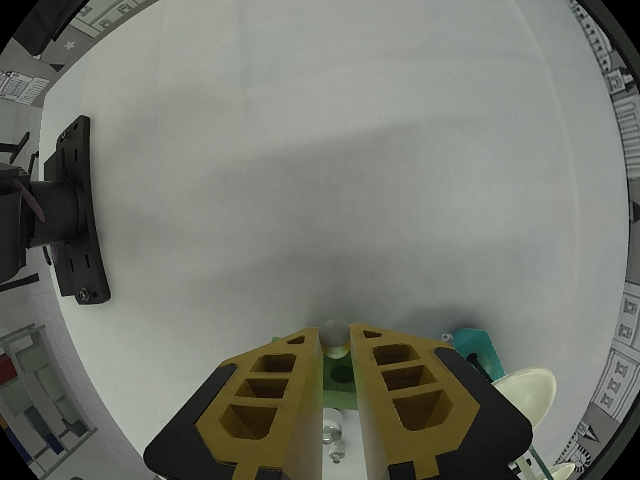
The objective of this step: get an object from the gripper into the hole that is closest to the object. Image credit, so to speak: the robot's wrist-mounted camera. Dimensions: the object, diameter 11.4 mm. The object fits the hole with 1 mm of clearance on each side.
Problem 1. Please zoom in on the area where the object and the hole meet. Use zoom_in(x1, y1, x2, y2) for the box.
zoom_in(280, 310, 380, 410)
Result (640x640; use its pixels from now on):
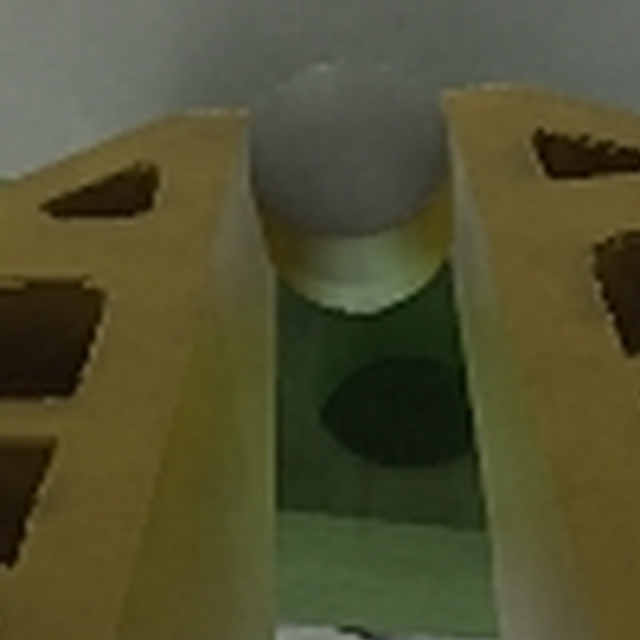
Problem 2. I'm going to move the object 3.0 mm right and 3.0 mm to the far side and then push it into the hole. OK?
No. That move goes the wrong way. Swing the object's tail end 3° right and 2° to the far side, pivoting on its leading end. Move the object 3.0 mm right and 3.0 mm to the near side. Then guide it straight in.
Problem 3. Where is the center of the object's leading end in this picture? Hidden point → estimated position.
[366, 282]
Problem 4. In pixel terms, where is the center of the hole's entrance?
[410, 379]
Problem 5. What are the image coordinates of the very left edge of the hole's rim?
[310, 378]
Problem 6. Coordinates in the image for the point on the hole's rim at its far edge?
[410, 292]
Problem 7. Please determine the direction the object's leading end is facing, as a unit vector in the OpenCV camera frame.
[0.11, 0.76, 0.64]
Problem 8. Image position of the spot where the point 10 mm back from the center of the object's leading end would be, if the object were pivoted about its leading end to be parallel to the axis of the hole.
[365, 209]
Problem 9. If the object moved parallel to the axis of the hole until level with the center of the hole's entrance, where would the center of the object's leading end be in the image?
[367, 339]
